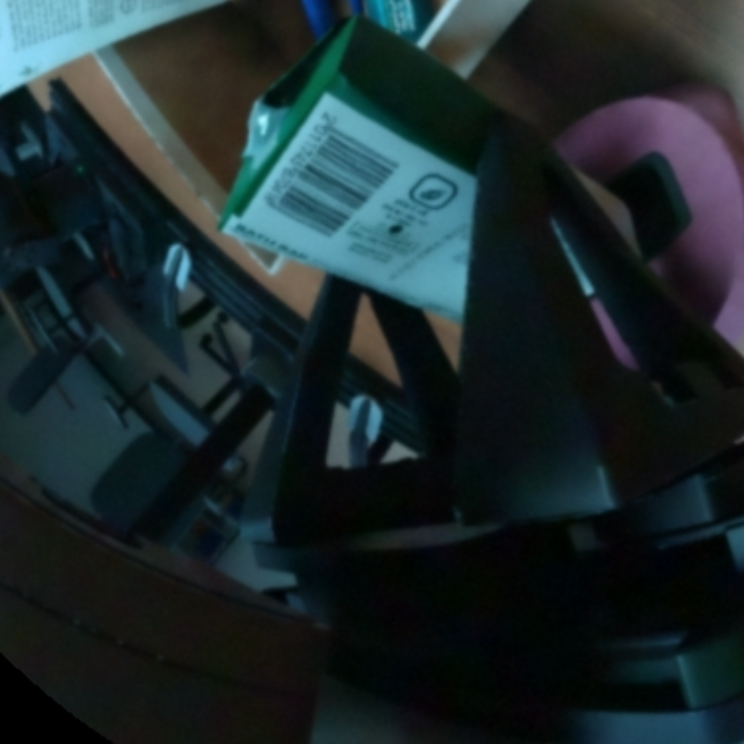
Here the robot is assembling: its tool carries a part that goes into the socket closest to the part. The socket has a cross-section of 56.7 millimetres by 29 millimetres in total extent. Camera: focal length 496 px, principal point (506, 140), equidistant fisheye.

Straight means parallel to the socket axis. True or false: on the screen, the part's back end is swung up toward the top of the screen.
True
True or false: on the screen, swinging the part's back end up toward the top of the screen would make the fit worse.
True
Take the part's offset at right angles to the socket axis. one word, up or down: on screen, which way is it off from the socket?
down
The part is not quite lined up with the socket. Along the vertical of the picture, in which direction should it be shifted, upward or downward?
Upward
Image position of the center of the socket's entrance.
(590, 243)
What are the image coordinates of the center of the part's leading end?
(558, 273)
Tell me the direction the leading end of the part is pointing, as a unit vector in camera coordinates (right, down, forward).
[0.71, 0.48, 0.51]
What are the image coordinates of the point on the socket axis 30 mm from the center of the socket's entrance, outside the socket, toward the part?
(514, 209)
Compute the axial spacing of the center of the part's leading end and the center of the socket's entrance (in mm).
7 mm
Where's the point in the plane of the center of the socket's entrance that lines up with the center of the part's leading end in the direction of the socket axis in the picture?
(573, 279)
